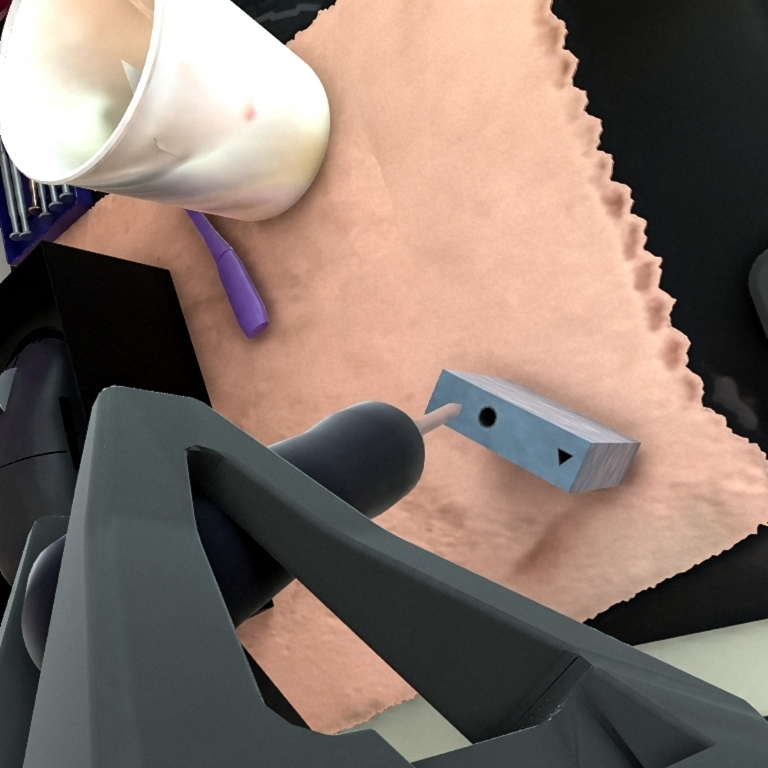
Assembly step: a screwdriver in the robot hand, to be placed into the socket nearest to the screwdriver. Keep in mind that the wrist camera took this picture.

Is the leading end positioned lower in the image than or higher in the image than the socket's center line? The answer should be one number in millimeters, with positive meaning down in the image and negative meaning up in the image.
-3
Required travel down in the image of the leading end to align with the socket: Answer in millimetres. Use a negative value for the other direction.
3
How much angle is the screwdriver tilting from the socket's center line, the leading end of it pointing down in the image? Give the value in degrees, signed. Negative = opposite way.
-11
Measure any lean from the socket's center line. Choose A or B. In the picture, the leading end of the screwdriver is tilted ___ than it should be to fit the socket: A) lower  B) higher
B
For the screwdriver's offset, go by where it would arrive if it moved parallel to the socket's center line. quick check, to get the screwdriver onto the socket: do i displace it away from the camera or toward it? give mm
toward the camera, 2 mm
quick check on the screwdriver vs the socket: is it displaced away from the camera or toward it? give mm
away from the camera, 2 mm
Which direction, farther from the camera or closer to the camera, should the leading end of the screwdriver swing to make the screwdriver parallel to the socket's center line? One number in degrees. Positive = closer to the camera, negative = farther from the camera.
13
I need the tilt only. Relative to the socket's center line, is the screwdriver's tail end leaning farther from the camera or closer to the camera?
closer
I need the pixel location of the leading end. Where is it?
[459, 406]
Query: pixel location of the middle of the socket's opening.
[487, 417]
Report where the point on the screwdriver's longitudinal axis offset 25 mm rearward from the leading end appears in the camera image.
[430, 423]
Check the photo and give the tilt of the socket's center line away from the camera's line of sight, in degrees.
27
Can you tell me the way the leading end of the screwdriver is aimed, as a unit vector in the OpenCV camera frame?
[0.38, -0.14, 0.92]
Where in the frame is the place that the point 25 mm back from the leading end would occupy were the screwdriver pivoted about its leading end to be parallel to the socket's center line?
[410, 402]
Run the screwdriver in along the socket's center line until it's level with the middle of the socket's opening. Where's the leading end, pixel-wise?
[482, 407]
